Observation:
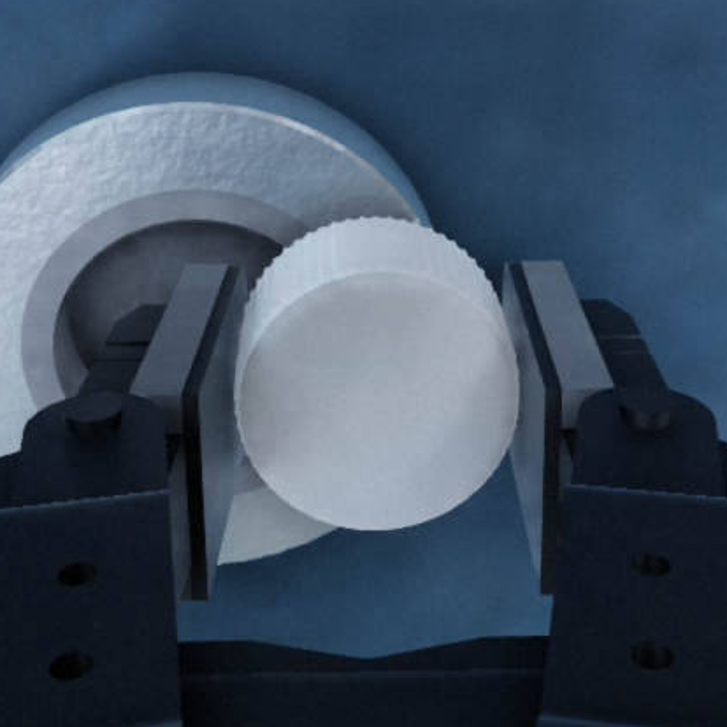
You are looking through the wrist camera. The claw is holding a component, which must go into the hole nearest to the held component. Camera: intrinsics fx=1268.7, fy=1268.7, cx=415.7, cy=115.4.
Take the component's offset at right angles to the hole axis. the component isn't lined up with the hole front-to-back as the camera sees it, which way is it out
forward, toward the camera

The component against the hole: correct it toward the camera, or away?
away

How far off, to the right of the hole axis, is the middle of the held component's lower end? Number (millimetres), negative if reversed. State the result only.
21.8

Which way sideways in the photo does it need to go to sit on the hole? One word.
left

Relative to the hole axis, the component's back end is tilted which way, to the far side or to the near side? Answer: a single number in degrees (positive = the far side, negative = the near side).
-6

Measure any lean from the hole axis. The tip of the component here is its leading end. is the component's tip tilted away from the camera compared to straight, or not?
yes

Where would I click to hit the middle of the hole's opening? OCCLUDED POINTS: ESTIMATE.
(197, 350)

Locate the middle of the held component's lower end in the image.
(372, 342)

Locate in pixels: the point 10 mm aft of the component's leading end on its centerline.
(376, 376)

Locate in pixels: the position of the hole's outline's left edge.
(52, 348)

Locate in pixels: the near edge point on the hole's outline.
(198, 219)

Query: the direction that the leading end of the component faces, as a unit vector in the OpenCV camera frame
[-0.07, -0.21, 0.97]

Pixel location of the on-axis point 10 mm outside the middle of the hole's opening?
(191, 390)

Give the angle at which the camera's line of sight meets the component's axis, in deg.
23

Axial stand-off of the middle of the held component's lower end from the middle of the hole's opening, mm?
7.3 mm

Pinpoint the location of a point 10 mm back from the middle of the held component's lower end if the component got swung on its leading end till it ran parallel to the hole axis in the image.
(377, 384)

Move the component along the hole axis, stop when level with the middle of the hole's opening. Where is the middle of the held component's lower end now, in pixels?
(369, 315)
